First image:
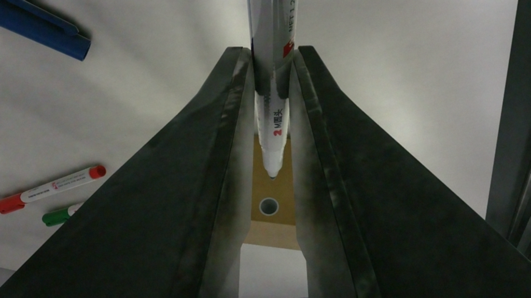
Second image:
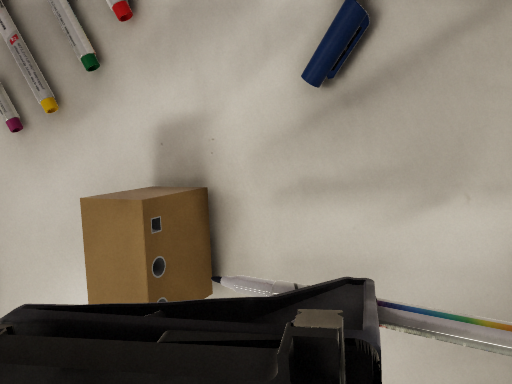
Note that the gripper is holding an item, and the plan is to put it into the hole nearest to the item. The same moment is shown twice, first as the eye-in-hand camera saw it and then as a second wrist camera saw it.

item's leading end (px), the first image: (272, 178)
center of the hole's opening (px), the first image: (269, 206)
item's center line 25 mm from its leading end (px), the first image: (272, 154)
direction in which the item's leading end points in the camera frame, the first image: [0.02, 0.48, 0.87]
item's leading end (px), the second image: (211, 278)
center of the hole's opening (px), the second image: (158, 266)
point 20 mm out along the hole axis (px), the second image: (191, 270)
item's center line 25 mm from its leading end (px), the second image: (255, 287)
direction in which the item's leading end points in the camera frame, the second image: [-0.84, -0.06, 0.54]
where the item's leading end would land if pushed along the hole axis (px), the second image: (159, 271)
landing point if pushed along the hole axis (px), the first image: (273, 206)
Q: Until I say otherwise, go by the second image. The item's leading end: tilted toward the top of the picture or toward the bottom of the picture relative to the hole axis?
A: up
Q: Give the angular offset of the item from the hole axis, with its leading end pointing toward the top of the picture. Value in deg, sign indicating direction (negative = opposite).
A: 4
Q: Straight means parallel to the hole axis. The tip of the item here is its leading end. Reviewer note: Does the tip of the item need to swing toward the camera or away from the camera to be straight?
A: The tip needs to swing 5° toward the camera.
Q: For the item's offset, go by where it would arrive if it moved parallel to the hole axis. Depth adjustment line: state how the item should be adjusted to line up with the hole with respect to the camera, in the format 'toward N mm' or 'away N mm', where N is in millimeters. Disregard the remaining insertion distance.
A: toward 1.3 mm
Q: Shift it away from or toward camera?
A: Toward
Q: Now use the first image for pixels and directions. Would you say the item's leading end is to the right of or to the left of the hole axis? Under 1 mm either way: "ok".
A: right
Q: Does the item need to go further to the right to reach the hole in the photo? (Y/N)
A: N
